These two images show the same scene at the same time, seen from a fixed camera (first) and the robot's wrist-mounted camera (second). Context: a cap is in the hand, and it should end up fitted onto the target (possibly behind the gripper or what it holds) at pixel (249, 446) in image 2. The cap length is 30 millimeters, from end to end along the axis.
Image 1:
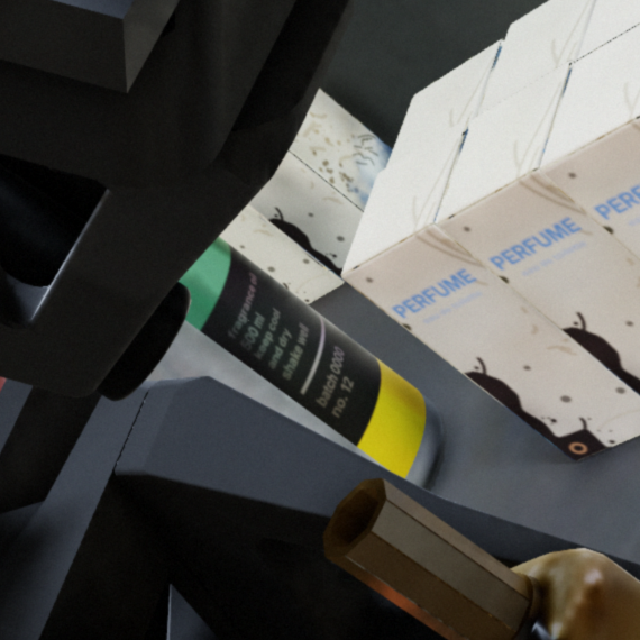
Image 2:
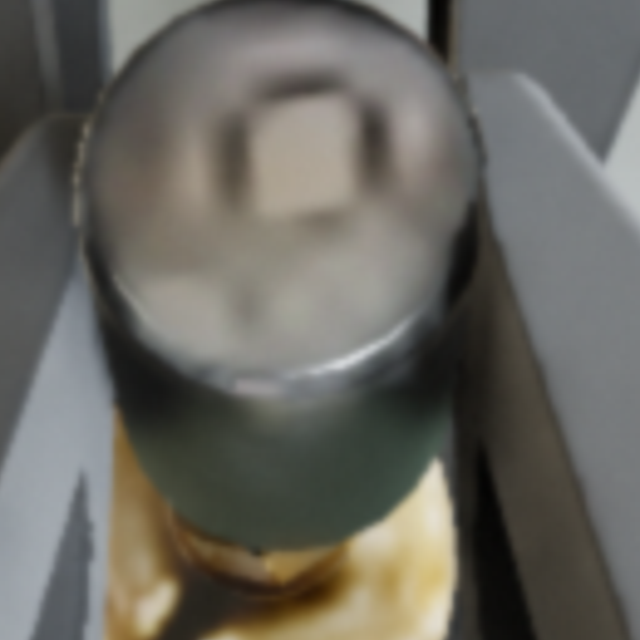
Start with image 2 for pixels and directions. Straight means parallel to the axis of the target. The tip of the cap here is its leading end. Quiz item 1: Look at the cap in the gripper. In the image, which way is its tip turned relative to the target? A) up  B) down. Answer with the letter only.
B

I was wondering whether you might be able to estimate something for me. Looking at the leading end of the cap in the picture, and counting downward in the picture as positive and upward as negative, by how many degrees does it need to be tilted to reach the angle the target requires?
-7°

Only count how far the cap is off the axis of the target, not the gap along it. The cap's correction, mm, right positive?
-2.9 mm
